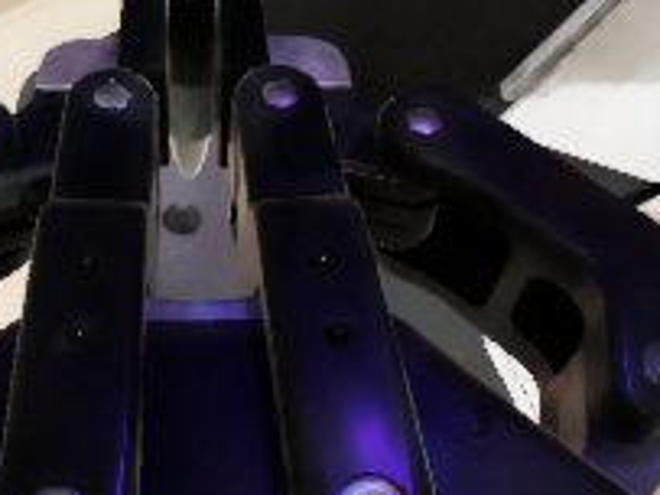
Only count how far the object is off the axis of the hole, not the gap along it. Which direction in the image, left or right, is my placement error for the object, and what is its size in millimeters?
Right, 2.0 mm
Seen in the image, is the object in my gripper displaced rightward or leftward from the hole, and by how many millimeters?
Rightward, 2.0 mm
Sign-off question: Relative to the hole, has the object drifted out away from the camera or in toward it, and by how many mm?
In toward the camera, 2.1 mm
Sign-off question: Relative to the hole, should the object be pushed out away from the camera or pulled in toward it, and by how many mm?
Out away from the camera, 2.1 mm
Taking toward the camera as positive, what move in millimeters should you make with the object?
-2.1 mm
